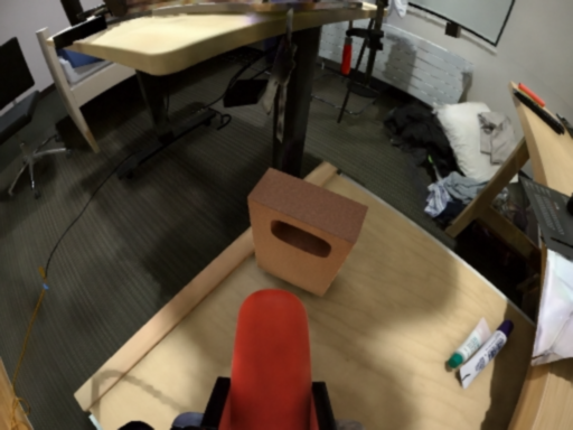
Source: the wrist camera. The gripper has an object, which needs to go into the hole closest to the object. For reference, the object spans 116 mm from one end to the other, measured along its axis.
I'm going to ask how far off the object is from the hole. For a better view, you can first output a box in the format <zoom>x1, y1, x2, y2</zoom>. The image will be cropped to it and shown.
<zoom>120, 140, 410, 430</zoom>
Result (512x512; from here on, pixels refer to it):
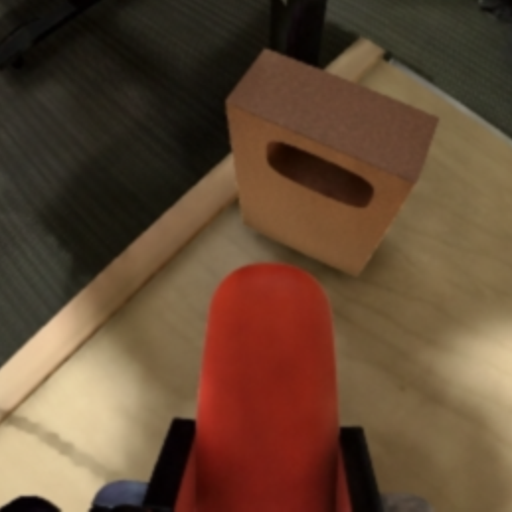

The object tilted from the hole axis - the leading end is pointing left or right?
left

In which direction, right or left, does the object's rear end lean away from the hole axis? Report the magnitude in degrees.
26° right

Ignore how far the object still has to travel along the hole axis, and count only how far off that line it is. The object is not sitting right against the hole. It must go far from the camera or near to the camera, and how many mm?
Near to the camera, by 4.6 mm.

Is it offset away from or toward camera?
Away

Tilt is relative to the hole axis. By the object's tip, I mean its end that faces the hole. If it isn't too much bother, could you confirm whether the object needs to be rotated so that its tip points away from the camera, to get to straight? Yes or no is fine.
Yes

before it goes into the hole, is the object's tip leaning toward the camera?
yes
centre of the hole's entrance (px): (318, 175)
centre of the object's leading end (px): (272, 264)
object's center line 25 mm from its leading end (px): (269, 351)
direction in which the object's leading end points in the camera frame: [0.02, -0.92, 0.40]
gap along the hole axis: 29.8 mm
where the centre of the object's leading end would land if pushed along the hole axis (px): (315, 182)
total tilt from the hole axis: 27°
